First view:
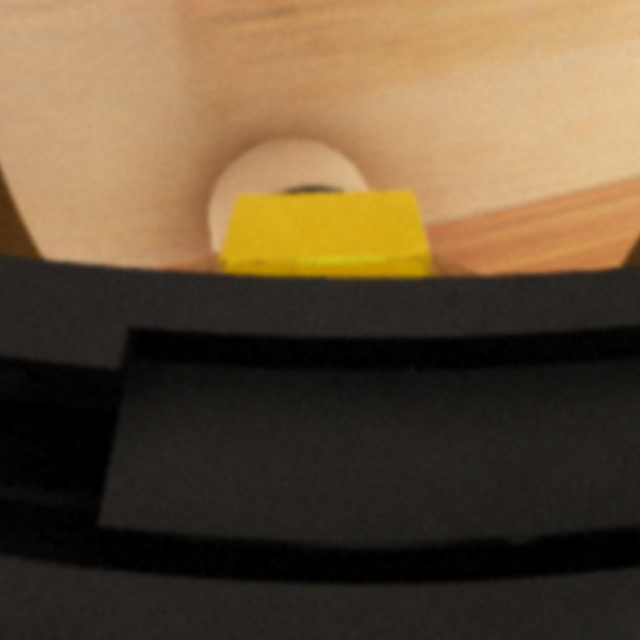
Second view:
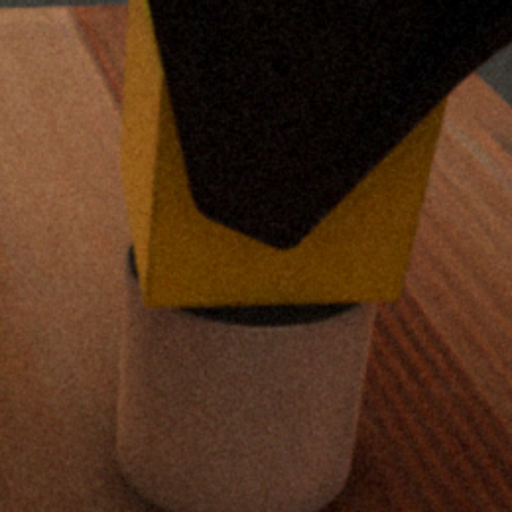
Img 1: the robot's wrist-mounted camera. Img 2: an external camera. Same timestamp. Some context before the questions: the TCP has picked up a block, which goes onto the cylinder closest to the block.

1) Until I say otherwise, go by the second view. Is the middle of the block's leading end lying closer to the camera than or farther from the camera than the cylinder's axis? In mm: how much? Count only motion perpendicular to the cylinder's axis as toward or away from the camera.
2.3 mm farther
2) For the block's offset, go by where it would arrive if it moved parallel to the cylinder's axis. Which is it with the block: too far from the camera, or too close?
Too far from the camera, 2.3 mm.
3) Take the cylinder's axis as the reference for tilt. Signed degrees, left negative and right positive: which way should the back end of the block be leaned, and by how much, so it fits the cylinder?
-2°
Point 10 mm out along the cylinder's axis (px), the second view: (259, 184)
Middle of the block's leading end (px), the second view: (252, 231)
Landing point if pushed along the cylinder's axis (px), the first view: (324, 269)
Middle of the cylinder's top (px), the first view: (310, 269)
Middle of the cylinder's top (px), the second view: (252, 260)
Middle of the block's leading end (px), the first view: (326, 275)
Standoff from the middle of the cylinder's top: 2.6 mm
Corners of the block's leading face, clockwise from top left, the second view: (118, 165), (347, 161), (400, 305), (144, 312)
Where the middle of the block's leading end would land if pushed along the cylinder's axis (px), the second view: (250, 250)
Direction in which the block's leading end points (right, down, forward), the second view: [-0.04, 0.71, 0.70]
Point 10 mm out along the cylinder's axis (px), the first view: (319, 292)
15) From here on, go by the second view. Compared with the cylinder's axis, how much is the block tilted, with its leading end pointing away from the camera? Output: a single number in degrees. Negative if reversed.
9
